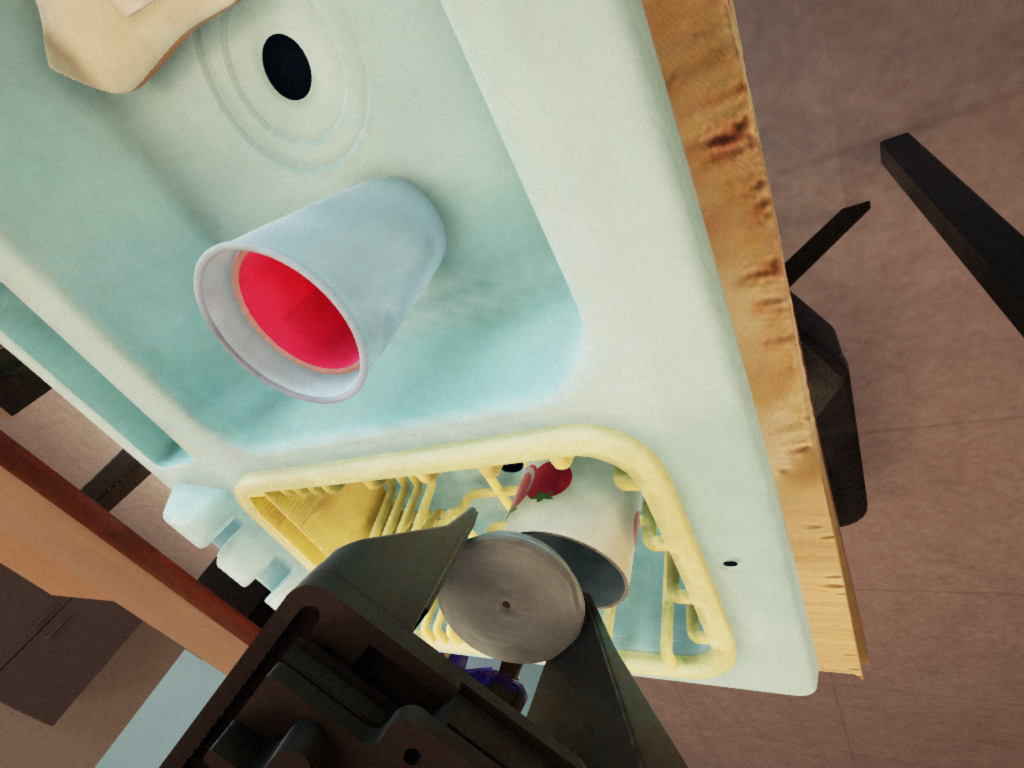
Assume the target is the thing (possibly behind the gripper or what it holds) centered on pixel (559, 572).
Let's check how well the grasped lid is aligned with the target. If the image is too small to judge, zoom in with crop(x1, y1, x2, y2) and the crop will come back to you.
crop(390, 378, 780, 768)
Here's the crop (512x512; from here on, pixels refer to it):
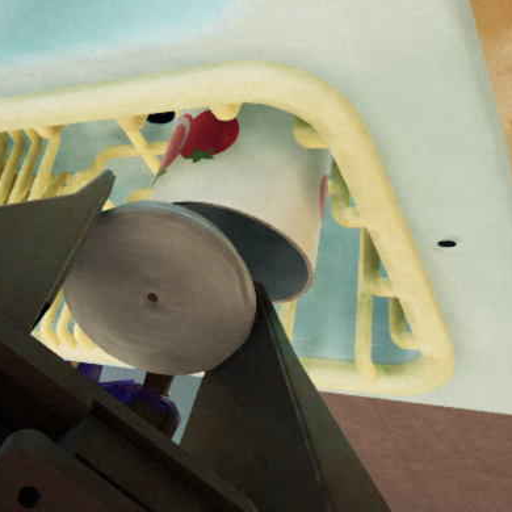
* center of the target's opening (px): [223, 255]
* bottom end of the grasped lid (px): [161, 275]
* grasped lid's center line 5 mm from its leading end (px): [156, 289]
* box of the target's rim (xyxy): [143, 203, 308, 301]
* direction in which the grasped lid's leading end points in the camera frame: [0.23, -0.29, 0.93]
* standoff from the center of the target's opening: 11 mm
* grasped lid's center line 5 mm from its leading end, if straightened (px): [154, 294]
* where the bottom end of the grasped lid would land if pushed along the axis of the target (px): [173, 236]
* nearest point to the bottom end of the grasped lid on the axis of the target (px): [213, 295]
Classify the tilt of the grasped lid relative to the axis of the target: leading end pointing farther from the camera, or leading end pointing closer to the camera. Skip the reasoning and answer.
farther
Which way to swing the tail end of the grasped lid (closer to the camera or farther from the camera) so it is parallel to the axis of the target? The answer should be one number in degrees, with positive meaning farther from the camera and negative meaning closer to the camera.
+23
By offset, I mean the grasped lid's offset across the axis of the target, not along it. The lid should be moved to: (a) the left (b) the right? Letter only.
b
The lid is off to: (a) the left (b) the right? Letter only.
a
